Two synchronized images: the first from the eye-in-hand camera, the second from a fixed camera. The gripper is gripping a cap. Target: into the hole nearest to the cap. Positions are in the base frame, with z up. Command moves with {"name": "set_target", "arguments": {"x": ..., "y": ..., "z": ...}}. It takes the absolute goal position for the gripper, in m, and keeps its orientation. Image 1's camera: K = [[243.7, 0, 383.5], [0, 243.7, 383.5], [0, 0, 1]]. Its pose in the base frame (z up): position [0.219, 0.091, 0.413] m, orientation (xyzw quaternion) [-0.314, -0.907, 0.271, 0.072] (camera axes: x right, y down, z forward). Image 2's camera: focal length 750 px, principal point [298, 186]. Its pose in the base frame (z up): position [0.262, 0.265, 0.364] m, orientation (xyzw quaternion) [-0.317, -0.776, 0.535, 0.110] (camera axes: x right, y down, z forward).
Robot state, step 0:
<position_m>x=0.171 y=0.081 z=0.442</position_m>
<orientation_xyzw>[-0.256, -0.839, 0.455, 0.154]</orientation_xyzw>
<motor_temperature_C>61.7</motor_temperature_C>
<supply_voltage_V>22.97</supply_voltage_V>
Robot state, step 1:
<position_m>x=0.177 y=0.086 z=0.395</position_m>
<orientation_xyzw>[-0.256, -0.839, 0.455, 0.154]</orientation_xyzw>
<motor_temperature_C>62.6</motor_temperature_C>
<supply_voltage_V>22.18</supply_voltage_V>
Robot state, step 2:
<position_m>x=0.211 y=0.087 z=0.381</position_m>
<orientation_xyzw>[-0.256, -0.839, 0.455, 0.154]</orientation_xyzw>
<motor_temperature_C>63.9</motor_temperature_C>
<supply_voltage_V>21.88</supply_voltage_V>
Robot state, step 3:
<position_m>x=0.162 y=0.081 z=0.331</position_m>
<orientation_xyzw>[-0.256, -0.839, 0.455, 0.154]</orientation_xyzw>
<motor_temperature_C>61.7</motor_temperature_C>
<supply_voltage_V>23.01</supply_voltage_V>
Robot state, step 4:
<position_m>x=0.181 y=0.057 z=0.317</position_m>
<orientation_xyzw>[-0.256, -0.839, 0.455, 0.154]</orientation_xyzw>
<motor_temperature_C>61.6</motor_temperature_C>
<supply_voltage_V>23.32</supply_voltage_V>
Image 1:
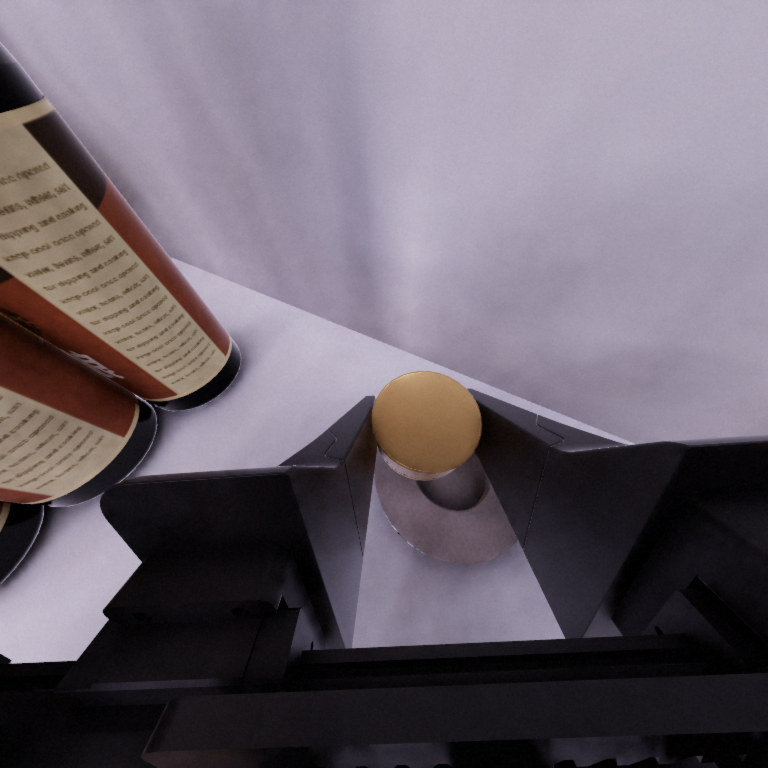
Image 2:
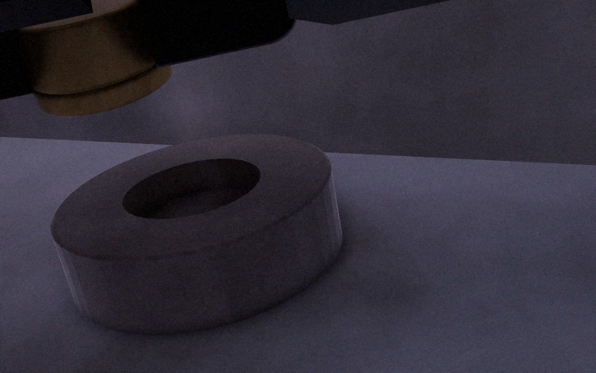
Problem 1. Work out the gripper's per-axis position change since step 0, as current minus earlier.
x=0.010 y=-0.024 z=-0.125
